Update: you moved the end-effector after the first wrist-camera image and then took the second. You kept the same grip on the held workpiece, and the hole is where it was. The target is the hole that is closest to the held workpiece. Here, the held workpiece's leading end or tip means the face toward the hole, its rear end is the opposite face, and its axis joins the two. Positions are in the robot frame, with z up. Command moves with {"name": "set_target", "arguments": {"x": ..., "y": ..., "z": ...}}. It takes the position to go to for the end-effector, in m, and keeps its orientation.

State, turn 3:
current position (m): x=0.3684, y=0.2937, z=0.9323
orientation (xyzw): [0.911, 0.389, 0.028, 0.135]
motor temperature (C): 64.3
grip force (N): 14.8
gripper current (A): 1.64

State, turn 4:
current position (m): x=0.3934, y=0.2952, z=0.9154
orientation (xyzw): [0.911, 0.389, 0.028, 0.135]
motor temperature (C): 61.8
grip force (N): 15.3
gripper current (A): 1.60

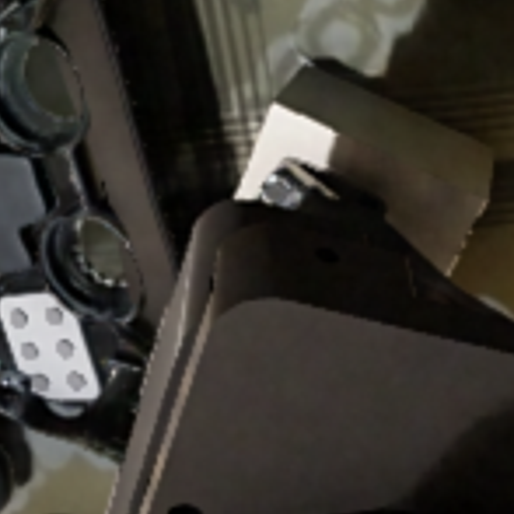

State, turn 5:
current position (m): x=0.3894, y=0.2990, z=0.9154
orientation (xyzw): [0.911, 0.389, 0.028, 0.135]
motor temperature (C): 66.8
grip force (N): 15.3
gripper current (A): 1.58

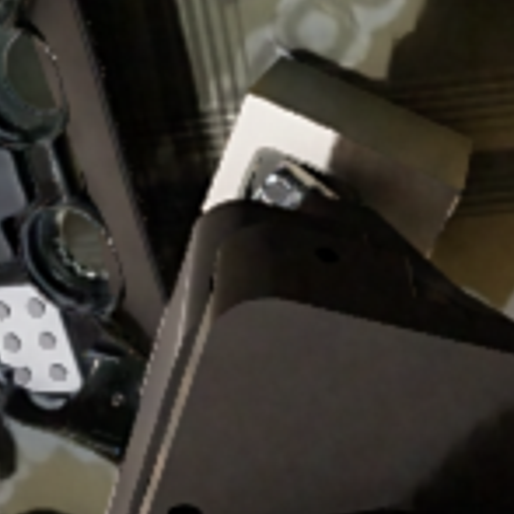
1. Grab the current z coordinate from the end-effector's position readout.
0.9154 m
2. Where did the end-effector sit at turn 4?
x=0.3934, y=0.2952, z=0.9154
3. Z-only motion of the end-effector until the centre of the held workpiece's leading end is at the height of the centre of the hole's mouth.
{"name": "set_target", "arguments": {"x": 0.3894, "y": 0.2990, "z": 0.9150}}
